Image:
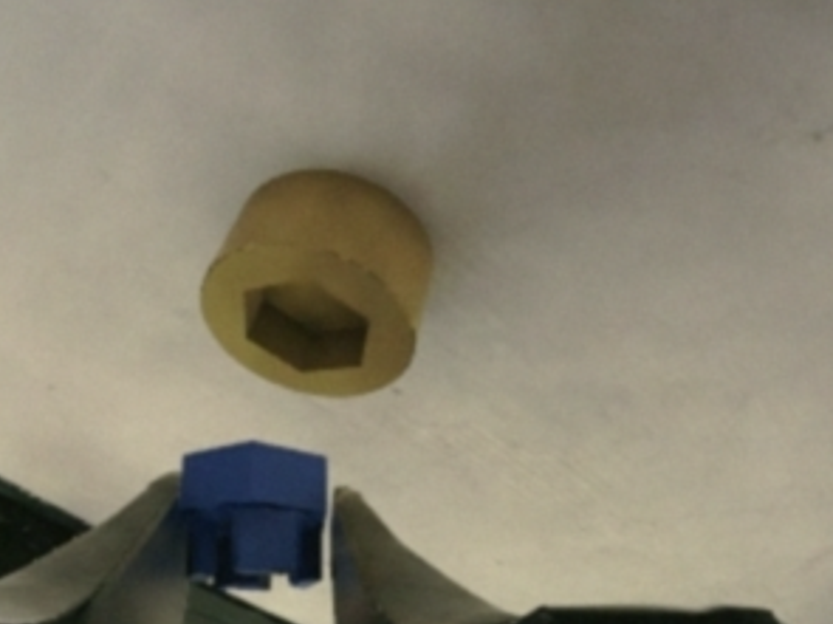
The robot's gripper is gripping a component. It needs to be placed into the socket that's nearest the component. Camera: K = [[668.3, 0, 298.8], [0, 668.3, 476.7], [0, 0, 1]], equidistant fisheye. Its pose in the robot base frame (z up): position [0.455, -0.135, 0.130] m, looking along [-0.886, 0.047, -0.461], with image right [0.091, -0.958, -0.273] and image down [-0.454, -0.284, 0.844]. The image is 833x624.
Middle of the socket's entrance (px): x=304, y=329
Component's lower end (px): x=256, y=468
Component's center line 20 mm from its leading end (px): x=253, y=562
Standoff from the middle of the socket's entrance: 37.9 mm
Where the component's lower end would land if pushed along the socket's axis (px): x=304, y=335
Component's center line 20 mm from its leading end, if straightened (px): x=225, y=553
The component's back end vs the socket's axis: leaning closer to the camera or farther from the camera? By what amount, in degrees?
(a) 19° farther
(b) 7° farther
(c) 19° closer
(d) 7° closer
b
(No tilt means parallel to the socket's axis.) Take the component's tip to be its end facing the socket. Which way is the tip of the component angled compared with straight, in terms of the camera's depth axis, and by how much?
Toward the camera, 7°
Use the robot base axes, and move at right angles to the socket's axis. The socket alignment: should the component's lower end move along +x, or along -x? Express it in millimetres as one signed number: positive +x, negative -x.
2.2
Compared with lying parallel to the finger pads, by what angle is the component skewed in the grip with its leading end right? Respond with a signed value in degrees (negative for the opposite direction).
0
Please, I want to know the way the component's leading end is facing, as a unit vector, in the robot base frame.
[0.16, 0.27, -0.95]
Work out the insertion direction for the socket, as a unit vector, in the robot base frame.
[0.00, 0.00, -1.00]
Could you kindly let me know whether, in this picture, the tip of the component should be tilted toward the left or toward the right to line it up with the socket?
The tip should be tilted toward the right.
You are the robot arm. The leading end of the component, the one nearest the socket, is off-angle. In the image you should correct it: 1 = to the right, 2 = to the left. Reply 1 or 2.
1
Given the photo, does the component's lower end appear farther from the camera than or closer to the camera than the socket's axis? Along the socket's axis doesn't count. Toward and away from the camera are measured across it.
Farther
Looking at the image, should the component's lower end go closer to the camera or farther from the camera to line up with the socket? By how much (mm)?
Closer, 2.2 mm
